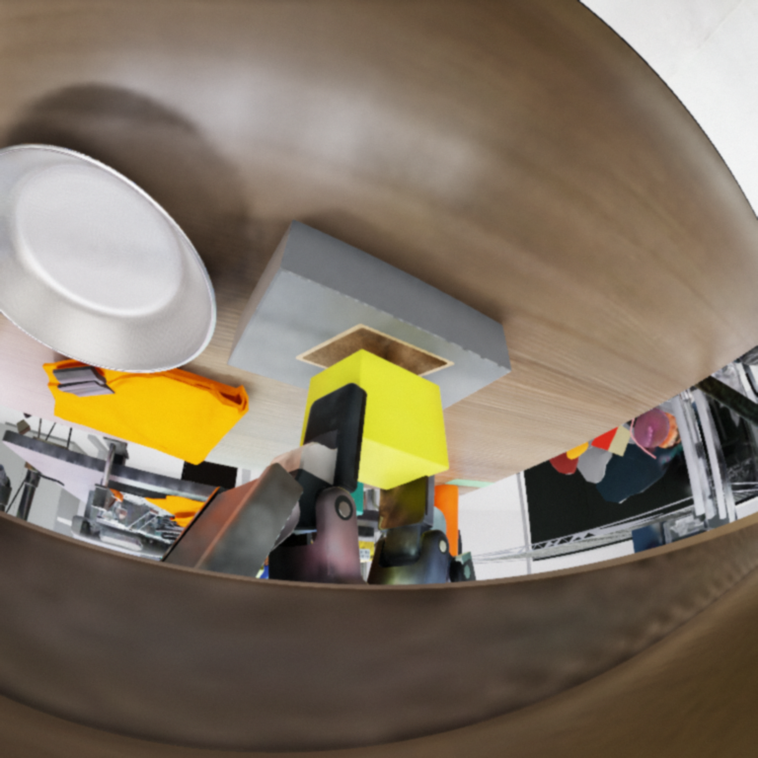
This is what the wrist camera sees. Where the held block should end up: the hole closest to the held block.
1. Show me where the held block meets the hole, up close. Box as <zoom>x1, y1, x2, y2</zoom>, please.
<zoom>280, 250, 520, 490</zoom>
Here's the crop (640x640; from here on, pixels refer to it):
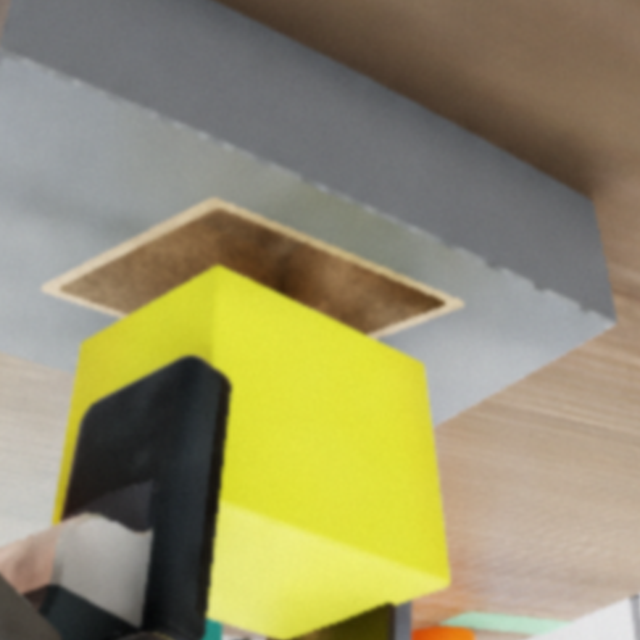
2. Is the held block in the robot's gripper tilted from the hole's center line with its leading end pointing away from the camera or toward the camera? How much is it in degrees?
Away, 12.2 deg
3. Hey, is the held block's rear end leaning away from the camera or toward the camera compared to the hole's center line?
Toward
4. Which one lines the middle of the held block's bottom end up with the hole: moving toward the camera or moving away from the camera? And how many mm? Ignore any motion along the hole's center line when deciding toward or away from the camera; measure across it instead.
Toward, 2.4 mm
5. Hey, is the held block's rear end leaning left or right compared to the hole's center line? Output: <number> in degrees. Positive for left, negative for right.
-0.1
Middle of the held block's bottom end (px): [254, 353]
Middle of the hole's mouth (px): [253, 296]
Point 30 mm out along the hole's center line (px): [250, 470]
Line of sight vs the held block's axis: 47.7 deg
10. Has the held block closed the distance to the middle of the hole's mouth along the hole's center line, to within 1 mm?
No
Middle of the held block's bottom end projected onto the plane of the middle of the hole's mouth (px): [255, 304]
